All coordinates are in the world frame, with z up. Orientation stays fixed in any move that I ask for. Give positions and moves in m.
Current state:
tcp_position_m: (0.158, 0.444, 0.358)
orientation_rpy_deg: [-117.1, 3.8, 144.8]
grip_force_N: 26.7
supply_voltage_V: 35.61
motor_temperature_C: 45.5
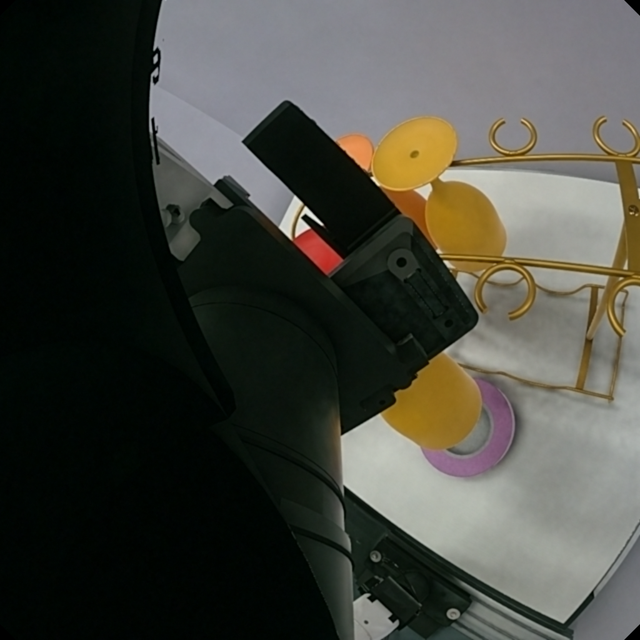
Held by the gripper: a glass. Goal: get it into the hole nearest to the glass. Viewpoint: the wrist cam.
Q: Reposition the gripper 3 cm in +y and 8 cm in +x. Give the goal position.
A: (0.238, 0.474, 0.358)
